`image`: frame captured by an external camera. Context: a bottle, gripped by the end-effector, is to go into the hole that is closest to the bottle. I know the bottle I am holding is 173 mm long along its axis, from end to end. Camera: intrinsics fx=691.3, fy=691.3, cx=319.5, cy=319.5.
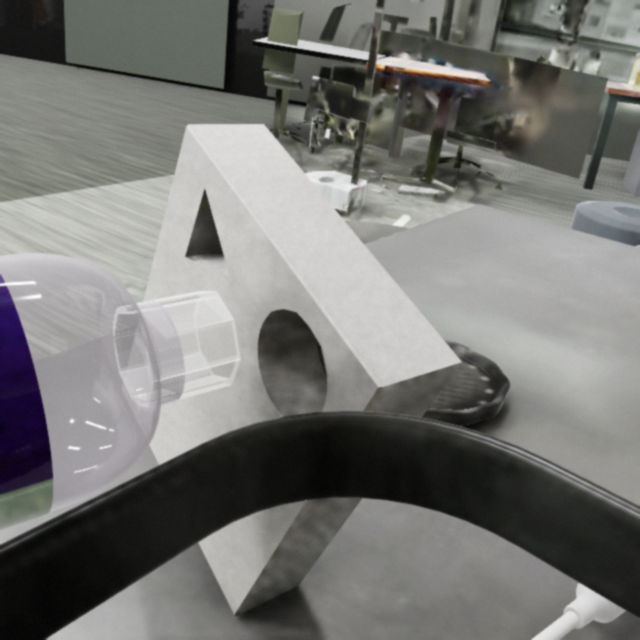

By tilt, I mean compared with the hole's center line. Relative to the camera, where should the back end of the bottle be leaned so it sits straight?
Toward the camera
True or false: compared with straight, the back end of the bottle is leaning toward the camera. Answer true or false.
false
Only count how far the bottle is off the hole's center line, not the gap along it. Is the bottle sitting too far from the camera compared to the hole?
Yes
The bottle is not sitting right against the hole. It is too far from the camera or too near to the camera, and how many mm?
Too far from the camera, by 5 mm.
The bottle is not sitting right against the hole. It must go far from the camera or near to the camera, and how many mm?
Near to the camera, by 5 mm.
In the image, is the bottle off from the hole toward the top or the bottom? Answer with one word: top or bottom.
top
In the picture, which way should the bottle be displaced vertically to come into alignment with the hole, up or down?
Down
